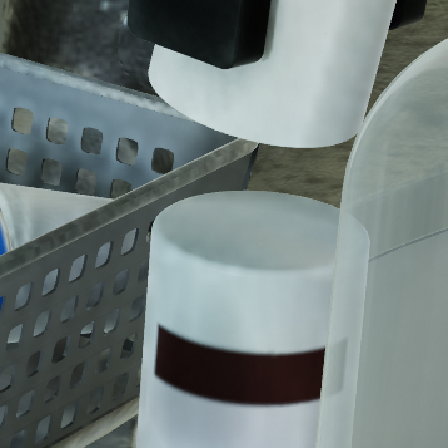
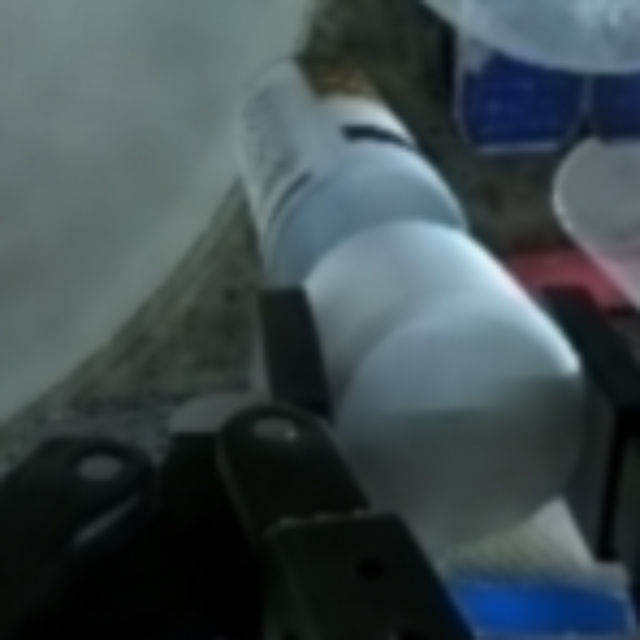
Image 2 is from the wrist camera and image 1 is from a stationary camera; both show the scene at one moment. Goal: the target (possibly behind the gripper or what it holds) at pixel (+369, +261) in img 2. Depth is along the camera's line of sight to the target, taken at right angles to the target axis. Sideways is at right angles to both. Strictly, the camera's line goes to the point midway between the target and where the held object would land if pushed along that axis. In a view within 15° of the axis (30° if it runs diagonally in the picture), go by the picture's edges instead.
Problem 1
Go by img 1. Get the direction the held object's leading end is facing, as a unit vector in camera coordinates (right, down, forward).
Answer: [-0.22, 0.88, 0.43]
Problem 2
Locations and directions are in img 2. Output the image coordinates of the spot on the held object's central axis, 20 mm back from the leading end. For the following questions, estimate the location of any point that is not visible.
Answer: [425, 372]
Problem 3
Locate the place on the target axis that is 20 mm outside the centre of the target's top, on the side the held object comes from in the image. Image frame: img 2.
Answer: [393, 312]
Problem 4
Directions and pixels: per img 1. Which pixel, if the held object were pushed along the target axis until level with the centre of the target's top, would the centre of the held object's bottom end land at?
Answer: [245, 225]
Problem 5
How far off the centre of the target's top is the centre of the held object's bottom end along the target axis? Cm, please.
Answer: 2.13 cm
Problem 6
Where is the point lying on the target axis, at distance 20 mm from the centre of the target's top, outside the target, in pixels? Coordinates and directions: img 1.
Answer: [272, 107]
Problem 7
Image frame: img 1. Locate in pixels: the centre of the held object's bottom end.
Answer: [255, 97]
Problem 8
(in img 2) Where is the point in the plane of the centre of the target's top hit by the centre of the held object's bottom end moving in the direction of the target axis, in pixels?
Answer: [377, 273]
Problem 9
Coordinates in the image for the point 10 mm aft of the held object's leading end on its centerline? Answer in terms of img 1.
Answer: [271, 38]
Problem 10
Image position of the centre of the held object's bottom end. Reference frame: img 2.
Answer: [402, 329]
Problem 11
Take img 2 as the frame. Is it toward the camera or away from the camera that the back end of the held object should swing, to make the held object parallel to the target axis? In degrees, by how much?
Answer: 9.8° away
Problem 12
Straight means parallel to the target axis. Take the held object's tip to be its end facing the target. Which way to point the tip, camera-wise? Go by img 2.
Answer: Toward the camera.
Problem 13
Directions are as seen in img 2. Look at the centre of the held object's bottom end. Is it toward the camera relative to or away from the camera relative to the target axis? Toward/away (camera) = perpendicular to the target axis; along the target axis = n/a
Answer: away
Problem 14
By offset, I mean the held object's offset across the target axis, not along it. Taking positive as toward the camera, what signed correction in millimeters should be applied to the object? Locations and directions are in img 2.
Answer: +2.8 mm
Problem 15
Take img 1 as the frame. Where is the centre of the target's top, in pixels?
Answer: [262, 227]
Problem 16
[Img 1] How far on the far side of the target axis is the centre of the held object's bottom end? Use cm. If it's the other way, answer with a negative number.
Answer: 0.04
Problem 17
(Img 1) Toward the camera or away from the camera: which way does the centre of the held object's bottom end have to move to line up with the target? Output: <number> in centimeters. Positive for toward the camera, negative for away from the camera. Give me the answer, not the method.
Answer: 0.04
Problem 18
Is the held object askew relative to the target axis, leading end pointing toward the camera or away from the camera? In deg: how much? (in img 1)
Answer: 3.3° away
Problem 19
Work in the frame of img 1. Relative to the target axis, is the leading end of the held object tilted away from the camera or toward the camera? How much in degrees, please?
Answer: 3.3° away
